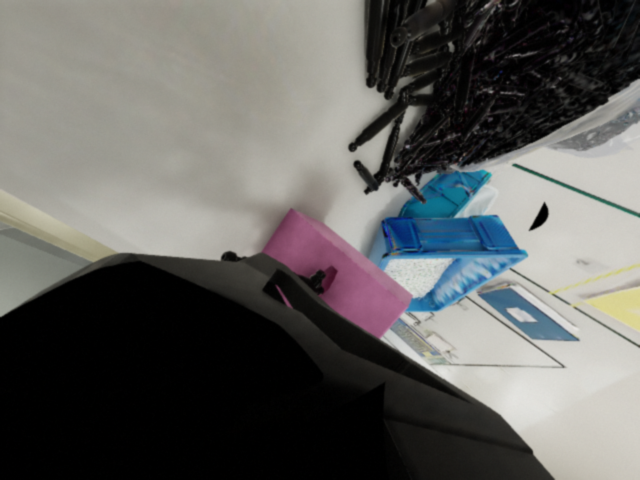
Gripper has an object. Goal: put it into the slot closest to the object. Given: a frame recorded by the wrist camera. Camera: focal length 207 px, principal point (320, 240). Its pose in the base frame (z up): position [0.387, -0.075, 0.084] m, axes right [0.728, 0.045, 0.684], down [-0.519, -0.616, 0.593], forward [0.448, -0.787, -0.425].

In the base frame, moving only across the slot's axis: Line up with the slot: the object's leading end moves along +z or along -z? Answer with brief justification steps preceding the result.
Move down in the image ≈ -4.0 mm, along [-0.47, -0.41, 0.78]
Move farther from the camera ≈ -1.2 mm, along [-0.59, -0.51, -0.63]
z: -4.0 × 0.78 + -1.2 × -0.63 = -2.4 mm
Final answer: -z
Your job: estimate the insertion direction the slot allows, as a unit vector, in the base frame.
[0.66, -0.75, 0.00]
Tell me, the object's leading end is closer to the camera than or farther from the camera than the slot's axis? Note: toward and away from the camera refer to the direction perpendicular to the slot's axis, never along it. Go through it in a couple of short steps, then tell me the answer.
Leading end at (320, 290), slot at (323, 282)
Gap along the axis ≈ 2.1 mm
Pushed straight in, it lands at (322, 290)
Its miss has a component of 1.9 px farther from the camera
Scale that way ≈ 1.58 px/mm
Offset = 1.9 / 1.58 = 1.2 mm
Final answer: Farther
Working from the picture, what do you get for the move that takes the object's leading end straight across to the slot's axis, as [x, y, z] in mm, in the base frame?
[2.6, 2.3, -2.4]
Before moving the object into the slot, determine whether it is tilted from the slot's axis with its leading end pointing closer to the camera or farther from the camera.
Closer
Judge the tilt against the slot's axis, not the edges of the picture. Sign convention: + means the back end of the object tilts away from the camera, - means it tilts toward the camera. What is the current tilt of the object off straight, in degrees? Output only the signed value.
+11
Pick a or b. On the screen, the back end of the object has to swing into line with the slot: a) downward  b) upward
a
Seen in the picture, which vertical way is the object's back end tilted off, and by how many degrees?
Up, 19°
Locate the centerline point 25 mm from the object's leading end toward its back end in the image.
(288, 279)
